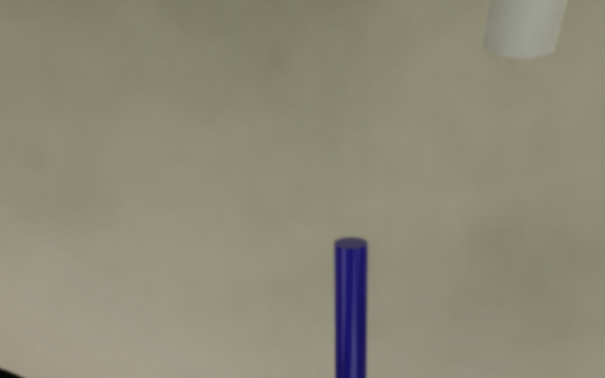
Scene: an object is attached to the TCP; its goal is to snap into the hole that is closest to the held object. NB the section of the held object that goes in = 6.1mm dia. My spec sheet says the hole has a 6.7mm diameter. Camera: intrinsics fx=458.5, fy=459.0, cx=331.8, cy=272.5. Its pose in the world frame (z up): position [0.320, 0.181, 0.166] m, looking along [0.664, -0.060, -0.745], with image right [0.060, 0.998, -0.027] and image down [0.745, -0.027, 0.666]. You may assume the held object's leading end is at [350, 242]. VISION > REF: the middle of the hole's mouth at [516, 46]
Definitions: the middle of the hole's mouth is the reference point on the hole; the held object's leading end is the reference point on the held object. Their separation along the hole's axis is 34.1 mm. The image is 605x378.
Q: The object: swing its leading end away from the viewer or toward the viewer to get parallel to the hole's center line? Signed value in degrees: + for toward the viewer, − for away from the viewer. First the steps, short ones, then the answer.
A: Leading end at [350, 242]
20 mm back along its center line: [350, 338]
If it were straight, that would be at [351, 319]
The difference has a component of 22.9 px toward the viewer
At about 3.73 px/mm, that's 22.9 / 3.73 = 6.1 mm
Its rear end leans asin(6.1 / 20) = 18° that way, so its leading end points away from the viewer
Final answer: +18
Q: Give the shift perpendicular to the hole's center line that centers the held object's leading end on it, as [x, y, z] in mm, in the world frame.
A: [0.4, 19.8, 7.1]
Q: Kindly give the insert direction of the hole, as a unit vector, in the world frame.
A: [-1.00, 0.02, -0.01]
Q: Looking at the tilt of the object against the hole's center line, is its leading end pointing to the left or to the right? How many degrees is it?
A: 2° left
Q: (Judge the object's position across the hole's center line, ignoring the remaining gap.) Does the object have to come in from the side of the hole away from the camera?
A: Yes
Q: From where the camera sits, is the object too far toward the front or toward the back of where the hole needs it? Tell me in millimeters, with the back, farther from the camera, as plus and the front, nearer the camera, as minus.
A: +4.0 mm
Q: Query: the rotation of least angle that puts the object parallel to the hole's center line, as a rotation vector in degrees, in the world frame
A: [0, 18, 1]
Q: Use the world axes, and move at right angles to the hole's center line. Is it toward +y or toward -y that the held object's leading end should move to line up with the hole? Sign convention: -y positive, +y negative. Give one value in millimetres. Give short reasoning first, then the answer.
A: Move to the right ≈ 20.7 mm, along [0.02, 0.99, 0.15]
Move away from the viewer ≈ -4.0 mm, along [0.01, 0.15, -0.99]
y: 20.7 × 0.99 + -4.0 × 0.15 = 19.9 mm
Final answer: -19.9
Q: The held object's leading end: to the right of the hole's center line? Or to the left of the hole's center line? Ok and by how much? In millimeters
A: 20.7 mm left
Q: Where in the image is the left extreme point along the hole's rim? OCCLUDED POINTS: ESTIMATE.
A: [486, 46]
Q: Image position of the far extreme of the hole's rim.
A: [513, 38]
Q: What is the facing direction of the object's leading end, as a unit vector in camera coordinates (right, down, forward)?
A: [-0.02, -0.92, -0.40]
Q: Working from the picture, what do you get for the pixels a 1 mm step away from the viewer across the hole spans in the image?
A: 2.7
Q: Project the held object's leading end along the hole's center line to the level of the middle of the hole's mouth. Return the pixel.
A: [348, 36]
